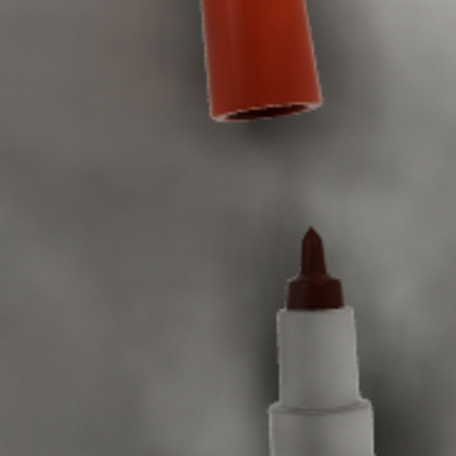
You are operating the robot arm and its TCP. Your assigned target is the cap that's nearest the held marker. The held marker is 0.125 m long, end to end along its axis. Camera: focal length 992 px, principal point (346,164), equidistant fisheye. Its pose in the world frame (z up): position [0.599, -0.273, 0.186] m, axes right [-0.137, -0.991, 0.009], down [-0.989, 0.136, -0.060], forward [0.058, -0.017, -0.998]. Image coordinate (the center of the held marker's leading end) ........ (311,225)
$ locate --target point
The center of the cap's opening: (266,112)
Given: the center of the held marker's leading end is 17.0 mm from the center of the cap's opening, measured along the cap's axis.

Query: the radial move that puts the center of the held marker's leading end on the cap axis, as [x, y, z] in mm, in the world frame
[0.0, 4.2, -0.3]

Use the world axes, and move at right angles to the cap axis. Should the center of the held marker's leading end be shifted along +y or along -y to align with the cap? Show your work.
Move right ≈ -4.2 mm, along [0.00, -1.00, -0.04]
Move farther from the camera ≈ 0.5 mm, along [0.00, 0.04, -1.00]
y: -4.2 × -1.0 + 0.5 × 0.04 = 4.2 mm
=> +y

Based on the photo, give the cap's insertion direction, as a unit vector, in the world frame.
[1.00, 0.00, 0.00]

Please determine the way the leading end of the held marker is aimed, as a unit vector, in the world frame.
[1.00, -0.09, 0.00]

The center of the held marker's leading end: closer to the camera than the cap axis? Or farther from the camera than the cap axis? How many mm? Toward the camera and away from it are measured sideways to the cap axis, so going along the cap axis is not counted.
Unclear from this view: somewhere between 11.0 mm closer and 2.0 mm farther. I'd look again from closer, or from another side.

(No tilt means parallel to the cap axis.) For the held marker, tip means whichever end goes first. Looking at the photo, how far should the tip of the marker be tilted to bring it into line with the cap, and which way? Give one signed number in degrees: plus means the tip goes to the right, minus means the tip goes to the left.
-5°
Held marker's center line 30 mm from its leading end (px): (321,430)
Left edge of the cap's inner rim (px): (225,118)
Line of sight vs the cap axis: 83°
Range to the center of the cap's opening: 14.5 cm
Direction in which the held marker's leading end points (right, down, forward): [-0.05, -1.00, 0.06]
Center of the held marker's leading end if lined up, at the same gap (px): (282,229)
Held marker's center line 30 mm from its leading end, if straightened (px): (339,428)
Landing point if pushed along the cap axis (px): (295,108)
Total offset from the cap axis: 4.2 mm
